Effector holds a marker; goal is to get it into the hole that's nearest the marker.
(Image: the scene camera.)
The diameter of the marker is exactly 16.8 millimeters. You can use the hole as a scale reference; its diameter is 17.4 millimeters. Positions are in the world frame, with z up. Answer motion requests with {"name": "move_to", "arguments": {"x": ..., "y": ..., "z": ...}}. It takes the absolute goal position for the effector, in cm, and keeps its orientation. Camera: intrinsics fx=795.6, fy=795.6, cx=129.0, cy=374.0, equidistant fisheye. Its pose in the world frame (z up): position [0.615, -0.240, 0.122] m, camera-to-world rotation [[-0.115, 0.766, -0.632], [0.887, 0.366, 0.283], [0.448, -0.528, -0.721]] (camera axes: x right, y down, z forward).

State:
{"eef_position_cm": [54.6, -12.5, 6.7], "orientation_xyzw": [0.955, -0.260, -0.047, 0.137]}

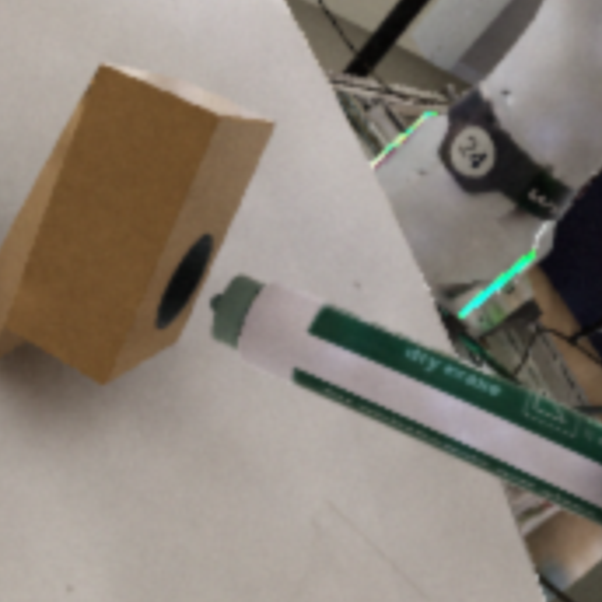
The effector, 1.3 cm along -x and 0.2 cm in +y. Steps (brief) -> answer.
Now at [54.6, -12.5, 6.7]
Move by [-1.3, 0.2, 0.0]
x: 54.6 - 1.3 = 53.3
y: -12.5 + 0.2 = -12.3
z: 6.7 + 0.0 = 6.7
Final answer: {"name": "move_to", "arguments": {"x": 53.3, "y": -12.3, "z": 6.7}}
